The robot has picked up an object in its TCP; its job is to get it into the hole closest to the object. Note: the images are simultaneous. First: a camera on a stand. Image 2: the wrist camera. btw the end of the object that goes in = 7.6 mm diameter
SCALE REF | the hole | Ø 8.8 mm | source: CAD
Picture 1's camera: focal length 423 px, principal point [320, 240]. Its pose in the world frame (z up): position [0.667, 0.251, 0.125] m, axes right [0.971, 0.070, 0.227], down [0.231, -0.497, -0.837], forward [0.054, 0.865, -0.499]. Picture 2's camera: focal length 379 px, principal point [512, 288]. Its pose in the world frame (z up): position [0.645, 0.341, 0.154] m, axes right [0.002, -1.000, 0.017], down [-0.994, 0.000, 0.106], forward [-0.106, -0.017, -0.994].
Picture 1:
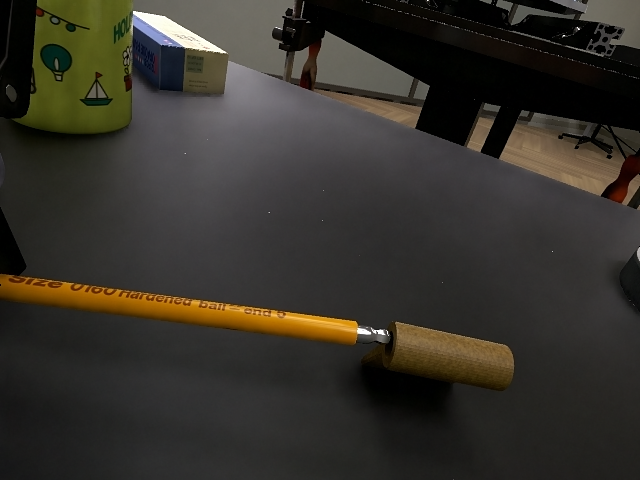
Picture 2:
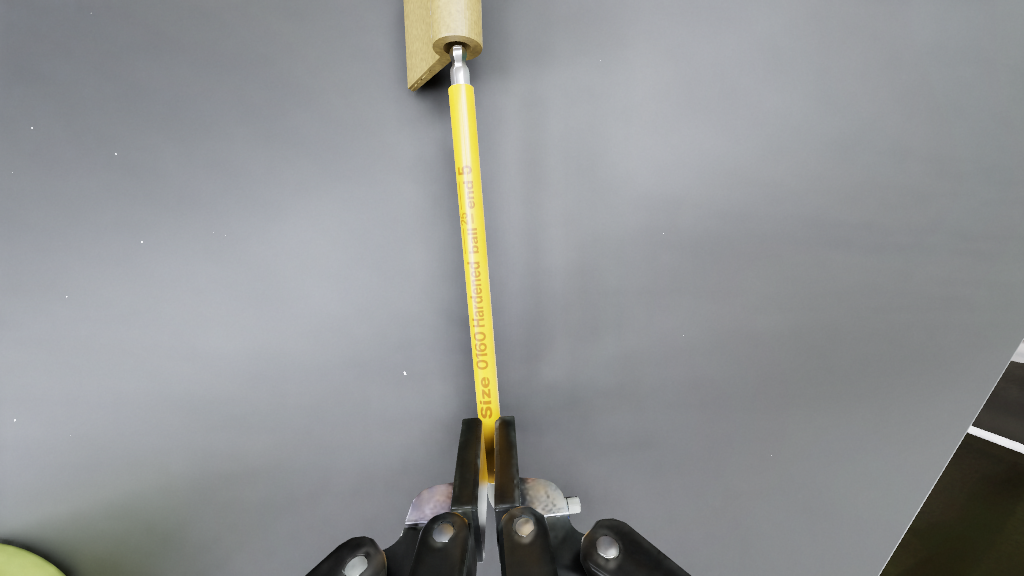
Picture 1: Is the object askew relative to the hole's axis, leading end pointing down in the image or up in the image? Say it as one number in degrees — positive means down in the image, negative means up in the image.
-4.3

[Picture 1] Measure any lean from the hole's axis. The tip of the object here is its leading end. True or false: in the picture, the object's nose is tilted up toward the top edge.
True

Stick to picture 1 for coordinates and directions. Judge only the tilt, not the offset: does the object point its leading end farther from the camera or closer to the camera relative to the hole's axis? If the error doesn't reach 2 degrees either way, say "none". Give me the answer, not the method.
none

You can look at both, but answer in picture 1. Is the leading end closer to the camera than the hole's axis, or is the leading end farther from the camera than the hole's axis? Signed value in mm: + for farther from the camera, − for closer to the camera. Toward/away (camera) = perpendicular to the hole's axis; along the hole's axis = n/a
-2.2

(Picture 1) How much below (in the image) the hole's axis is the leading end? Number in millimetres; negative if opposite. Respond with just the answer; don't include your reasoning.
-2.0

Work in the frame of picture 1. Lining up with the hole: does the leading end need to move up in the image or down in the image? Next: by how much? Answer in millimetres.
2.0 mm down

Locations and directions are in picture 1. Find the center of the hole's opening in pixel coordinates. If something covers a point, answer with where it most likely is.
[389, 344]

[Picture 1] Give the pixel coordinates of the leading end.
[388, 337]

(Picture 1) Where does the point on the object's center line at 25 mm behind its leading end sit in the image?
[313, 327]

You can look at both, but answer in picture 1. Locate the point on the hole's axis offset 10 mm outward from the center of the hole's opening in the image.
[359, 338]

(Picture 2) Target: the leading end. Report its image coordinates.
[457, 47]

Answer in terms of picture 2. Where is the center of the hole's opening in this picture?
[457, 48]

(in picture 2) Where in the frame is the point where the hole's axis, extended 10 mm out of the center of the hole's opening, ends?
[458, 83]

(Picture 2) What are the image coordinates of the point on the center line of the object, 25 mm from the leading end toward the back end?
[465, 135]

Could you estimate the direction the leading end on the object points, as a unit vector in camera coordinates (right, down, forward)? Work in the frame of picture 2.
[-0.07, -0.98, -0.16]

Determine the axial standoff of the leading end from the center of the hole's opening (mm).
1.0

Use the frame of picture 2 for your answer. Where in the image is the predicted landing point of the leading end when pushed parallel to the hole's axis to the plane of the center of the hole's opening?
[457, 43]

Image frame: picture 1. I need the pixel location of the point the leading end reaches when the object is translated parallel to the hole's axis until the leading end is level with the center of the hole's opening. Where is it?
[392, 338]

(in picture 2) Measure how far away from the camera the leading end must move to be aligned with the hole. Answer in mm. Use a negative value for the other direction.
3.0

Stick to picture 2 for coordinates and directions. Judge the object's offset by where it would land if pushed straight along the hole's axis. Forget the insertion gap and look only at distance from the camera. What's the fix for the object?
Move it away from the camera.

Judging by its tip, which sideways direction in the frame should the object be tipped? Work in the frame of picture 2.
Right

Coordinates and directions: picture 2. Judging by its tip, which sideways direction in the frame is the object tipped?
Left
